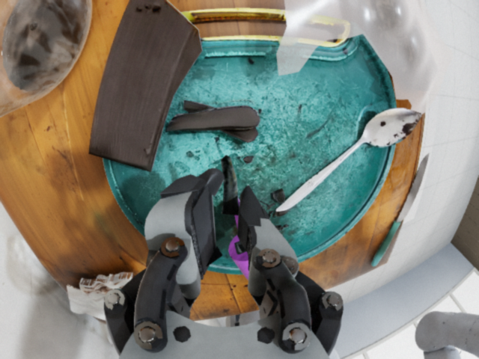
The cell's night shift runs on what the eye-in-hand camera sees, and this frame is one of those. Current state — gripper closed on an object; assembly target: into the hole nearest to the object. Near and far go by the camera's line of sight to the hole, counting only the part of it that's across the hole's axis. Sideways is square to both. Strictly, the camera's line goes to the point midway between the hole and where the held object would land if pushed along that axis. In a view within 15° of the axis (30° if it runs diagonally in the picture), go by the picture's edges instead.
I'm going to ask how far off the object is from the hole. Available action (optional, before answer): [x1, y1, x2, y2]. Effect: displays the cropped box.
[150, 140, 290, 280]
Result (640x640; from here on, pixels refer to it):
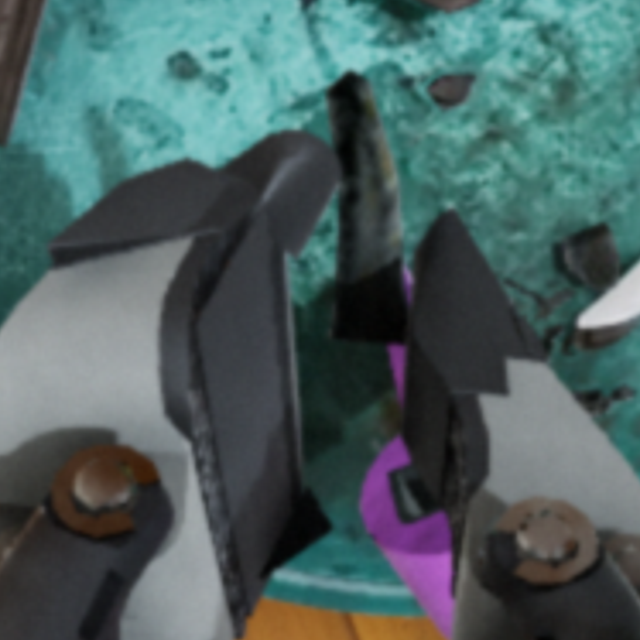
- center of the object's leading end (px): (369,334)
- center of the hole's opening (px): (449,476)
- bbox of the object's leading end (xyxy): [330, 319, 409, 349]
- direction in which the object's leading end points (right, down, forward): [0.02, 0.82, 0.57]
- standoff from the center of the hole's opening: 30 mm
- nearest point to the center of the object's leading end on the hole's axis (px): (368,337)
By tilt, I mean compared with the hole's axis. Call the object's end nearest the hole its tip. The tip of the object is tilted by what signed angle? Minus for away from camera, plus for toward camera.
-11°
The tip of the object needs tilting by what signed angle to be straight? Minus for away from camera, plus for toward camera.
+11°
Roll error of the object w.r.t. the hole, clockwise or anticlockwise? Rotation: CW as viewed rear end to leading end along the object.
clockwise
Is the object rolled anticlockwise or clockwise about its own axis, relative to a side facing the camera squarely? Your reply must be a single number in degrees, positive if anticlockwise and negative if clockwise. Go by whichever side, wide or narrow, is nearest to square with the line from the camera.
-9
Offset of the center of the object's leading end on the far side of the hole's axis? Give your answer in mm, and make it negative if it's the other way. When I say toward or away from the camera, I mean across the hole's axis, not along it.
0
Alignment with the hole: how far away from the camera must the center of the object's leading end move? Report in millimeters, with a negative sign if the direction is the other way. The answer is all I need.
0
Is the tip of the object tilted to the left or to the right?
The tip is tilted to the left.
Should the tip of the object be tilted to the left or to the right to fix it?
The tip should be tilted to the right.
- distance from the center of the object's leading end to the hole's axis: 0 mm
